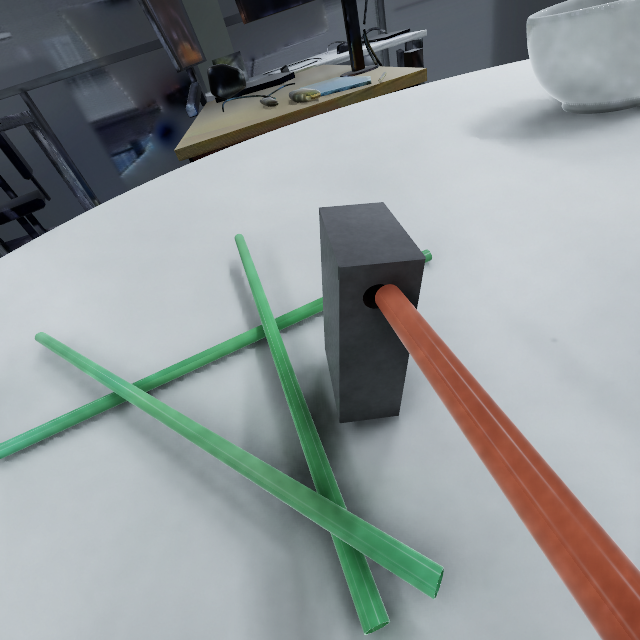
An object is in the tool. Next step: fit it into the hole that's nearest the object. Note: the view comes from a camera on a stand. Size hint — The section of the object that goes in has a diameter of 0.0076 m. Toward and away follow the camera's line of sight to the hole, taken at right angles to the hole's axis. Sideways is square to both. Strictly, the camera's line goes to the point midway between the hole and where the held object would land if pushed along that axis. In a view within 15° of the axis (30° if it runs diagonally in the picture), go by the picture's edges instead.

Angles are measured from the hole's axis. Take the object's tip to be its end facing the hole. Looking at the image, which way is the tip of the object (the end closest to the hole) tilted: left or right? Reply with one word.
left
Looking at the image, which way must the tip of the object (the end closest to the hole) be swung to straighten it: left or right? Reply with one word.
right
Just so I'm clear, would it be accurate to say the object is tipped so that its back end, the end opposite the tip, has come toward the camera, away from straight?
Yes
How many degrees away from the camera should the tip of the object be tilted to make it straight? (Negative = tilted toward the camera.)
-5°
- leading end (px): [387, 296]
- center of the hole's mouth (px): [377, 296]
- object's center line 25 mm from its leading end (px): [427, 347]
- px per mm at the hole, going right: 3.6
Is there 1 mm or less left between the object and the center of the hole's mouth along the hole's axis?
yes
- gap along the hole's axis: 0.8 mm
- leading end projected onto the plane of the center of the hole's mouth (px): [386, 294]
